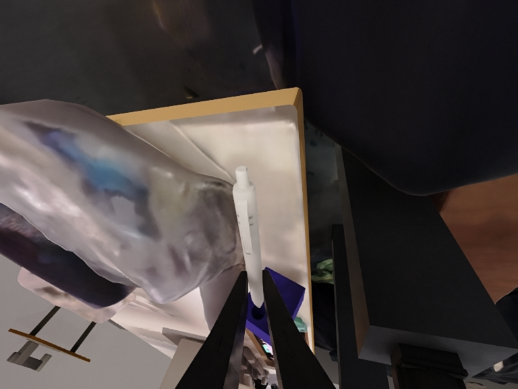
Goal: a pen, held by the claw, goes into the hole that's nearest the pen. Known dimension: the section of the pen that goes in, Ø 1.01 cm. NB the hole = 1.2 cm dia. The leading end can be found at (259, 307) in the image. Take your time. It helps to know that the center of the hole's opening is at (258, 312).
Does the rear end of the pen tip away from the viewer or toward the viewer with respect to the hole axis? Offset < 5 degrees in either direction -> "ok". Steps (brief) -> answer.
If it were straight, the pen would be seen about 21° from end-on
It's seen about 20° from end-on
Its rear end leans 21 - 20 = 1° toward the viewer, so its leading end points away from the viewer
=> ok
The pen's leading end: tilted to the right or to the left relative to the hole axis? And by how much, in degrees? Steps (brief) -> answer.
Leading end at (259, 307)
50 mm back along its center line: (255, 279)
If it were straight, that would be at (255, 277)
The difference has a component of 0.2 px to the right
At about 1.45 px/mm, that's 0.2 / 1.45 = 0.1 mm
Its rear end leans asin(0.1 / 50) = 0° that way
=> 0 degrees
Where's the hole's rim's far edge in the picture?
(257, 304)
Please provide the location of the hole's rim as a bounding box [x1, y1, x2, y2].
[251, 304, 264, 319]
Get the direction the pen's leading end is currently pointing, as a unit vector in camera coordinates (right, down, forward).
[0.05, 0.75, 0.66]
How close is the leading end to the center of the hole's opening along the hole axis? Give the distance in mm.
8.3 mm
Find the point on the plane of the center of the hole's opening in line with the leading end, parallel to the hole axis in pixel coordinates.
(259, 311)
